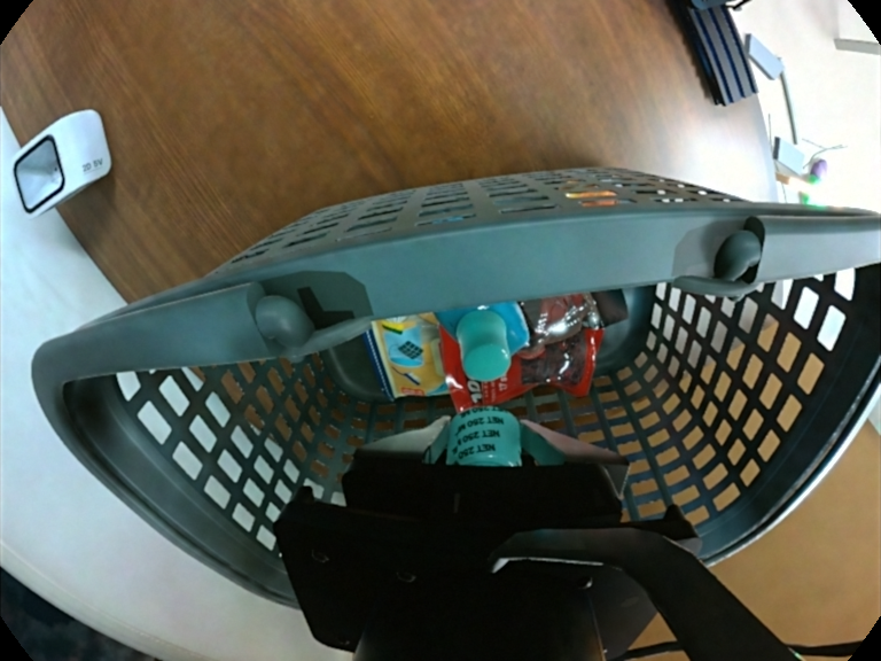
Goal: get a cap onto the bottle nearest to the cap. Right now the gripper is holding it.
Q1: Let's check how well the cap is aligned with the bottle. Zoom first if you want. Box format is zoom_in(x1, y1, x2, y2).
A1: zoom_in(400, 320, 600, 520)
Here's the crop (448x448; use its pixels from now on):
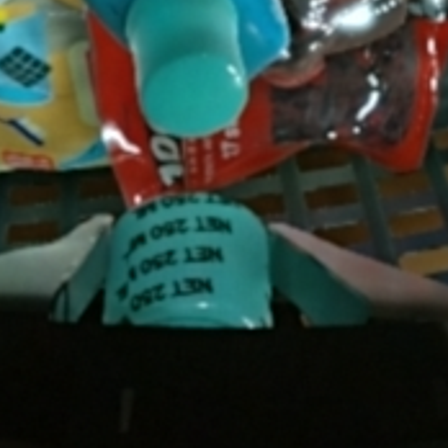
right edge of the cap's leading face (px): [267, 237]
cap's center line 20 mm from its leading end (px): [187, 320]
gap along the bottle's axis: 27.5 mm
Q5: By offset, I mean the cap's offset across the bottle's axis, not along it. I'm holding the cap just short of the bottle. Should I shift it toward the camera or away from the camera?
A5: I should shift it toward the camera.
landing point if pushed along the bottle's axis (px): [177, 153]
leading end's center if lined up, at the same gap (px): [207, 188]
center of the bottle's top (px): [194, 99]
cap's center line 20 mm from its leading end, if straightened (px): [196, 320]
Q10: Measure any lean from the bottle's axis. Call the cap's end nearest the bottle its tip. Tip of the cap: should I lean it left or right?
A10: Left.
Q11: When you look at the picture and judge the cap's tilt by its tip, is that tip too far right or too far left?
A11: The tip is too far right.
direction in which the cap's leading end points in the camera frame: [0.09, -0.56, 0.82]
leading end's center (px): [188, 243]
